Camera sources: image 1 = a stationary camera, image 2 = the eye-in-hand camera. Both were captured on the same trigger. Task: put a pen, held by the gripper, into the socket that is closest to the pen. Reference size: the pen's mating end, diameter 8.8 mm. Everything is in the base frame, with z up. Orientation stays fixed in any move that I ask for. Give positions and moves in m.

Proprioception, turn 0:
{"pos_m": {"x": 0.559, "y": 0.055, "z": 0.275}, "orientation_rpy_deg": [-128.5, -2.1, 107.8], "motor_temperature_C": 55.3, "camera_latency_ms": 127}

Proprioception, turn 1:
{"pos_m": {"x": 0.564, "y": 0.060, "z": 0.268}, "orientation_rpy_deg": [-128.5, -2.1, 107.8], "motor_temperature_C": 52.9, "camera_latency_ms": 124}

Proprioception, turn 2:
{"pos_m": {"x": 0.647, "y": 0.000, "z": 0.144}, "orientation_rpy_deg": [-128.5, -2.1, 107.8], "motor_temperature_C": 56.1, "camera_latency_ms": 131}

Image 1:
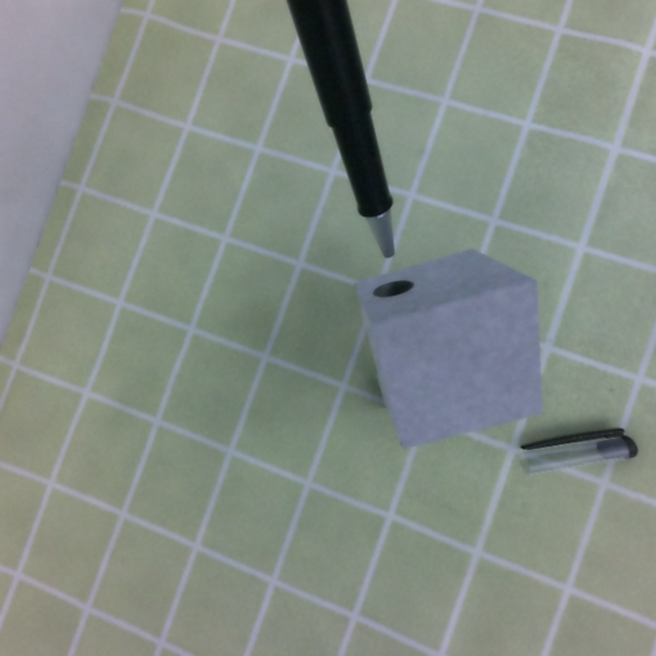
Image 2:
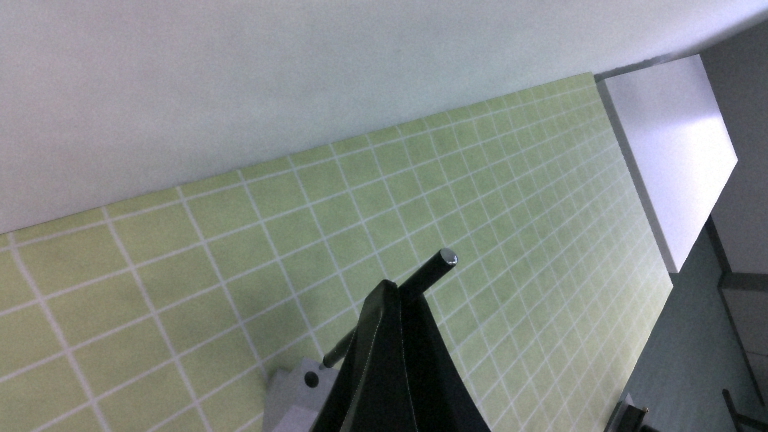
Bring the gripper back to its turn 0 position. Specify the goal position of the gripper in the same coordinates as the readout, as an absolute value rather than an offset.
{"x": 0.559, "y": 0.055, "z": 0.275}
